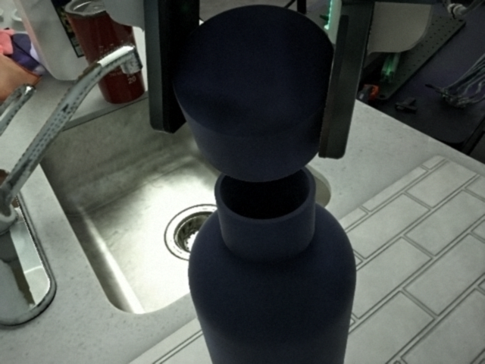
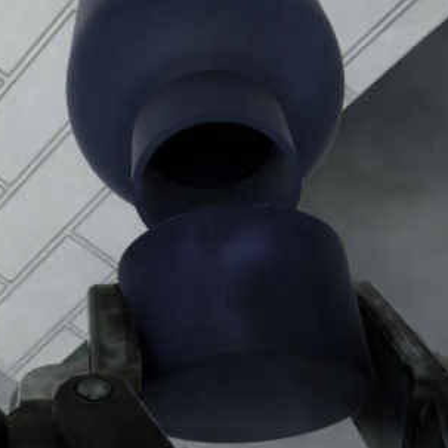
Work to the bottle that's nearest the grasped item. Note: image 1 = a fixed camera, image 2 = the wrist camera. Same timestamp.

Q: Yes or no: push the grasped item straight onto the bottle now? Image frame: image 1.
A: No. Swing the grasped item's rear end 23° away from the viewer, pivoting on its leading end. Then guide it straight on.
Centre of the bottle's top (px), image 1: [264, 186]
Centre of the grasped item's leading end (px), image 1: [260, 121]
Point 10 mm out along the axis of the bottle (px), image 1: [262, 164]
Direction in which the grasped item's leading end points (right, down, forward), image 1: [0.11, 0.41, 0.90]
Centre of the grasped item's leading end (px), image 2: [228, 263]
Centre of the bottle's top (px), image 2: [216, 188]
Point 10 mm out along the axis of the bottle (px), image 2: [219, 213]
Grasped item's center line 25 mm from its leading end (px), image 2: [246, 390]
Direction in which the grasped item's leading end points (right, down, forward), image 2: [-0.01, -0.80, 0.59]
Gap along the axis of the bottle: 27.3 mm
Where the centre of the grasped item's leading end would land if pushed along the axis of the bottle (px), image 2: [216, 187]
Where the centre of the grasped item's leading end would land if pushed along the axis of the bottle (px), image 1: [265, 185]
